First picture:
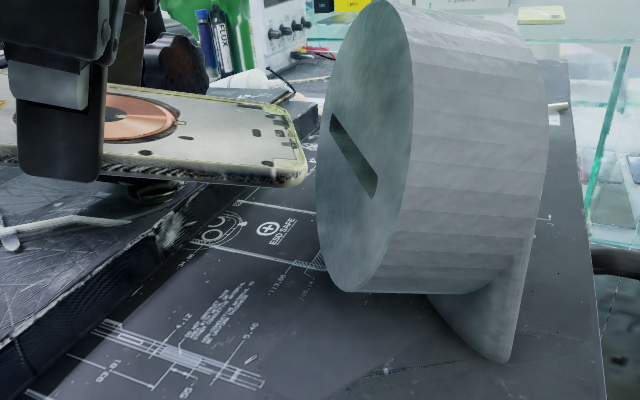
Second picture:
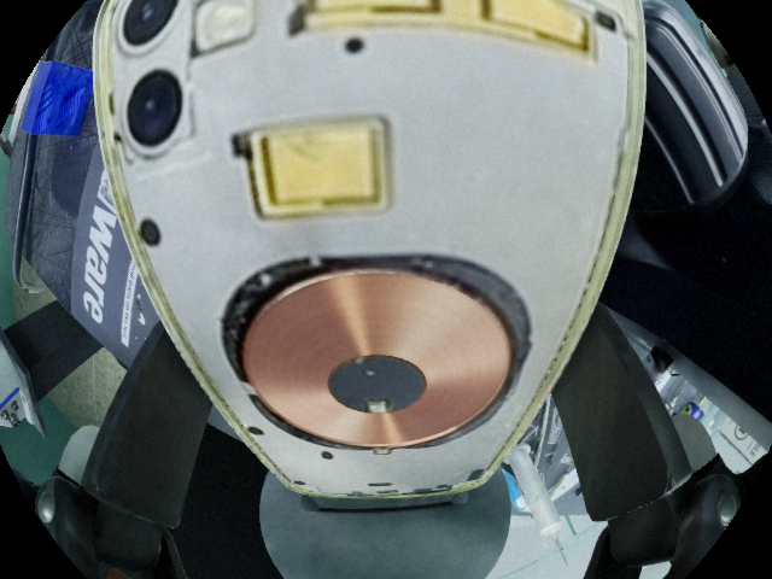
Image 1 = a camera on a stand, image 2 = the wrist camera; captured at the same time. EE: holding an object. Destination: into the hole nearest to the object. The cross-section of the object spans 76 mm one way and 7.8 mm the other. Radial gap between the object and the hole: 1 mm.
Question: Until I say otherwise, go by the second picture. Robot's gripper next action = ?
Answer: Move the object 1.8 mm to the left. Then guide it straight in.
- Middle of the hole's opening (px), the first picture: x=349, y=149
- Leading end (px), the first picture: x=297, y=141
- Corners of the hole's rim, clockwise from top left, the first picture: x=332, y=111, x=379, y=177, x=372, y=202, x=328, y=130
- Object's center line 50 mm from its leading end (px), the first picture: x=172, y=128
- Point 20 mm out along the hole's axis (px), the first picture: x=303, y=144
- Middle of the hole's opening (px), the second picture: x=383, y=502
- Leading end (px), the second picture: x=386, y=490
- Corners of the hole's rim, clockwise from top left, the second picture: x=301, y=492, x=465, y=483, x=469, y=501, x=299, y=510
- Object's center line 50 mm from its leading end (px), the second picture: x=382, y=437
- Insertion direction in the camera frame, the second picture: [0.03, 0.83, 0.56]
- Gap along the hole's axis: 22.4 mm
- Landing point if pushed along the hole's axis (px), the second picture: x=387, y=503
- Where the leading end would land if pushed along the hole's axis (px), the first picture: x=348, y=147
